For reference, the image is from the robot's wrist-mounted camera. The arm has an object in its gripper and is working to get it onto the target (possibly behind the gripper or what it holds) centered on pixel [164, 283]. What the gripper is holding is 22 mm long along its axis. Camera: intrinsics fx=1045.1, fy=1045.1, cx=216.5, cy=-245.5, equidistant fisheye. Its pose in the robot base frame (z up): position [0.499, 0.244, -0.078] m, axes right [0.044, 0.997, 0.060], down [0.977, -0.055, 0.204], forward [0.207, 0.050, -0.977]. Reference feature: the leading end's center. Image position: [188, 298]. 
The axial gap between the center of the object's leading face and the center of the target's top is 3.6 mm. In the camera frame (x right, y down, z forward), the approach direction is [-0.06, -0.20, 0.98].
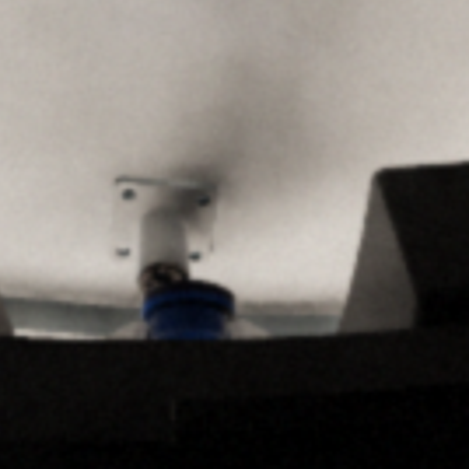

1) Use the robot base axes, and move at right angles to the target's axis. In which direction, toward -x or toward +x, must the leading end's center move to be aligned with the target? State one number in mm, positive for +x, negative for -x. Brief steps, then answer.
Move to the right ≈ -3.7 mm, along [0.03, 1.00, 0.00]
Move away from the viewer ≈ -0.2 mm, along [1.00, -0.03, 0.00]
x: -3.7 × 0.03 + -0.2 × 1.0 = -0.3 mm
Final answer: -0.3
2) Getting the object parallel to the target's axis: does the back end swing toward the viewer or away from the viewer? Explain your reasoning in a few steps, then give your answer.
If it were straight, the object would be seen about 42° from end-on
It's seen about 65° from end-on
Its back end leans 65 - 42 = 23° away from the viewer, so its leading end points toward the viewer
Final answer: Toward
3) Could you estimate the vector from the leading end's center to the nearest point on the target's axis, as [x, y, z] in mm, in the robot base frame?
[-0.3, -3.7, 0.0]
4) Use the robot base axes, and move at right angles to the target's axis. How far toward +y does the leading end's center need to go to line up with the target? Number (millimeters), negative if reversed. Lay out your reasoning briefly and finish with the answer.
Move to the right ≈ -3.7 mm, along [0.03, 1.00, 0.00]
Move away from the viewer ≈ -0.2 mm, along [1.00, -0.03, 0.00]
y: -3.7 × 1.0 + -0.2 × -0.03 = -3.7 mm
Final answer: -3.7
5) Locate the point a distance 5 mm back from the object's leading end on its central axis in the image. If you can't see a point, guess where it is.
[189, 326]
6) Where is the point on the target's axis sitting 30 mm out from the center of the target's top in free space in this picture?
[168, 421]
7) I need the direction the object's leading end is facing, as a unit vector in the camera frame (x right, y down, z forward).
[-0.03, -0.57, 0.82]
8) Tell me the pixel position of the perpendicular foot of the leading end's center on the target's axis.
[164, 298]
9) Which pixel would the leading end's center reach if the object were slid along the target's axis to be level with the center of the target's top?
[187, 283]
